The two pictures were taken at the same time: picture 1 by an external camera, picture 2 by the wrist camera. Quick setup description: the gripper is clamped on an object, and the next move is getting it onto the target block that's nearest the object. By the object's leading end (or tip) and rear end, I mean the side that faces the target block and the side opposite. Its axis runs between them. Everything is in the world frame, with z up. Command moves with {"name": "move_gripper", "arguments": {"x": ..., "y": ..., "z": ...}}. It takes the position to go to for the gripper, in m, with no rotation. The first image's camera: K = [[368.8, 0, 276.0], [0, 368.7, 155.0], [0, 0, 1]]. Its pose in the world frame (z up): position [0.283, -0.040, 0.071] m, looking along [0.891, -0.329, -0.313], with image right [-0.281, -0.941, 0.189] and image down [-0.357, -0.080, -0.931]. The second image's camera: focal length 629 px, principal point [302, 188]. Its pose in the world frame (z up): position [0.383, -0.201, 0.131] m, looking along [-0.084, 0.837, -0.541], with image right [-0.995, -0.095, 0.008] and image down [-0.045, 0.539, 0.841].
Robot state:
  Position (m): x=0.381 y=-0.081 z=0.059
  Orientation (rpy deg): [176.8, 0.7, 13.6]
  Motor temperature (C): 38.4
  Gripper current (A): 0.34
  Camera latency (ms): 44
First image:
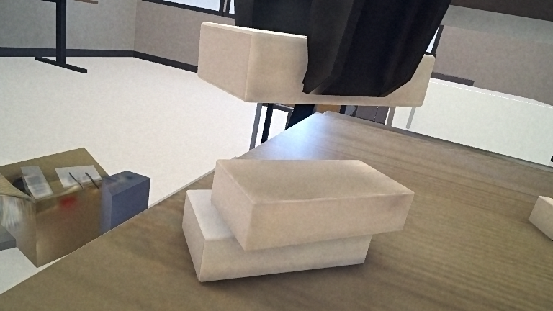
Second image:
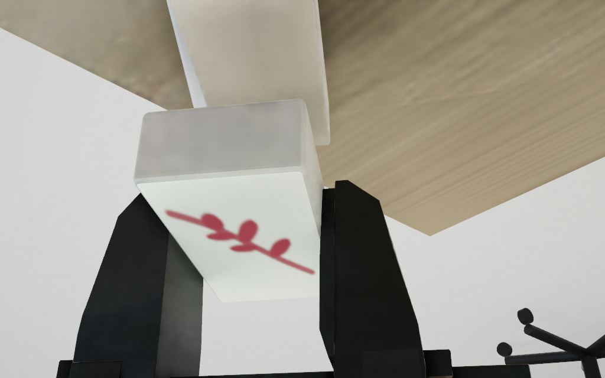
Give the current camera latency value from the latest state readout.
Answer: 44 ms
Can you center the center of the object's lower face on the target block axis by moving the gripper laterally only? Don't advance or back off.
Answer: {"name": "move_gripper", "arguments": {"x": 0.382, "y": -0.089, "z": 0.059}}
